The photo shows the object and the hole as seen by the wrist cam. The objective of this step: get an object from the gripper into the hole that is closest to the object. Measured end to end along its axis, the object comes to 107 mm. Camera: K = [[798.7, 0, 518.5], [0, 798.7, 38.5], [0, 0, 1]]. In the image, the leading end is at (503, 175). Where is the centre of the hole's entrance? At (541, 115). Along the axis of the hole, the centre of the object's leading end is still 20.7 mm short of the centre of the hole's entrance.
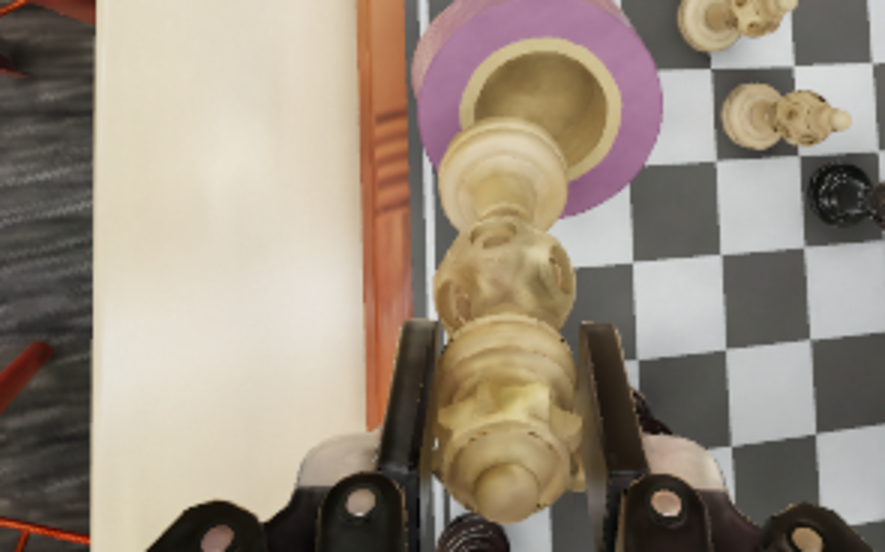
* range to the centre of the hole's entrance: 24.5 cm
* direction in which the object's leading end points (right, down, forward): [-0.05, -0.32, 0.95]
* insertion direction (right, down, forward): [-0.07, -0.33, 0.94]
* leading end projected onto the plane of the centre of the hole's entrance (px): (500, 142)
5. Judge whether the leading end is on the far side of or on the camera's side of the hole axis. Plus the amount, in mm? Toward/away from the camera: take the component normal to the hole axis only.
far side, 6.8 mm
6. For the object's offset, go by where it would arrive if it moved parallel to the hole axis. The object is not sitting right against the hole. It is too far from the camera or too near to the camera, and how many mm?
Too far from the camera, by 6.8 mm.
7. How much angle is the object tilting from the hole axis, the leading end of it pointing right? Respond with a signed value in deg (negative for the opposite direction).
1
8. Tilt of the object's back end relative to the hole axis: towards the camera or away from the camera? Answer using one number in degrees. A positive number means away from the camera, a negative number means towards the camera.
-1
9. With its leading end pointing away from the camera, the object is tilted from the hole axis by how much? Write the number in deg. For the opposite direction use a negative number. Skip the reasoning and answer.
1
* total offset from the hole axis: 15.3 mm
